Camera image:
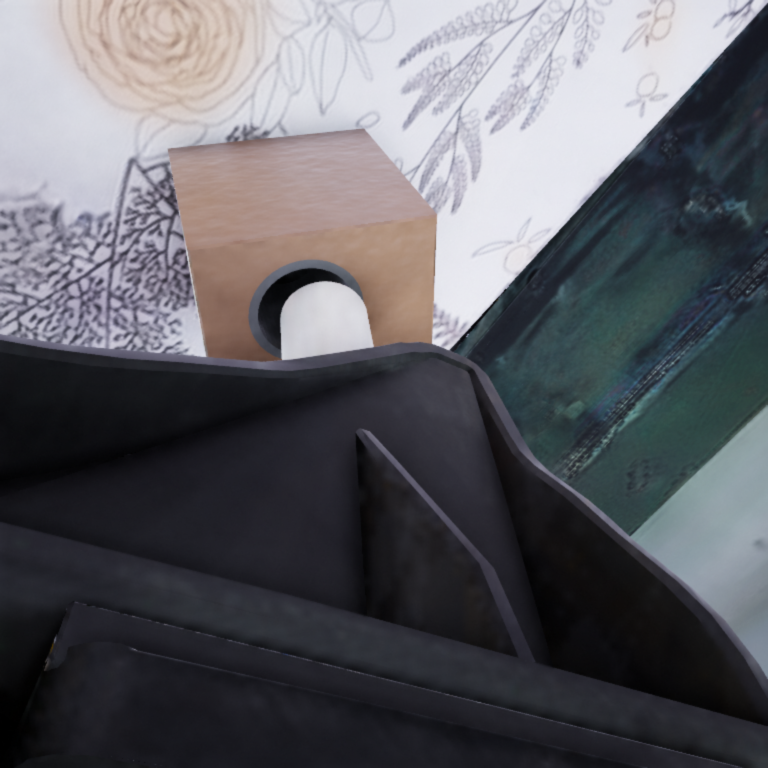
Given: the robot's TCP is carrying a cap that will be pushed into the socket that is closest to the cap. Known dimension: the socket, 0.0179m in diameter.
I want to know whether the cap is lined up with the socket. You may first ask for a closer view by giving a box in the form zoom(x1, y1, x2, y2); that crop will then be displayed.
zoom(220, 210, 450, 440)
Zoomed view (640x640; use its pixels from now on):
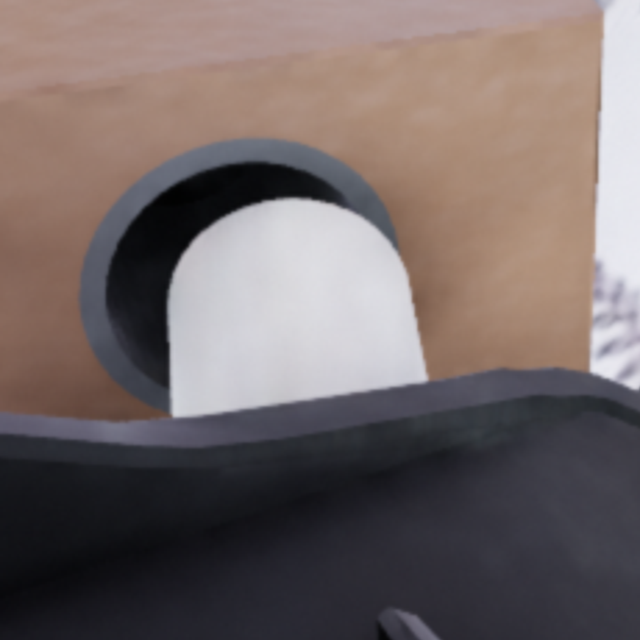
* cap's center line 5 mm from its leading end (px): (294, 340)
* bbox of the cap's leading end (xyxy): [168, 193, 407, 390]
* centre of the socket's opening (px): (242, 286)
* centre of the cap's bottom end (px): (288, 295)
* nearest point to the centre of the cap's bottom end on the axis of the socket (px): (252, 310)
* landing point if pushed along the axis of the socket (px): (278, 271)
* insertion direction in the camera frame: [-0.29, -0.57, 0.77]
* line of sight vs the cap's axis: 35°
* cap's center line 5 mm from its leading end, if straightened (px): (306, 335)
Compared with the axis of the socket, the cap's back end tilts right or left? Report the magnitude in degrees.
10° left
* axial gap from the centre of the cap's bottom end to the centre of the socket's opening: 0.0031 m
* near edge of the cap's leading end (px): (248, 198)
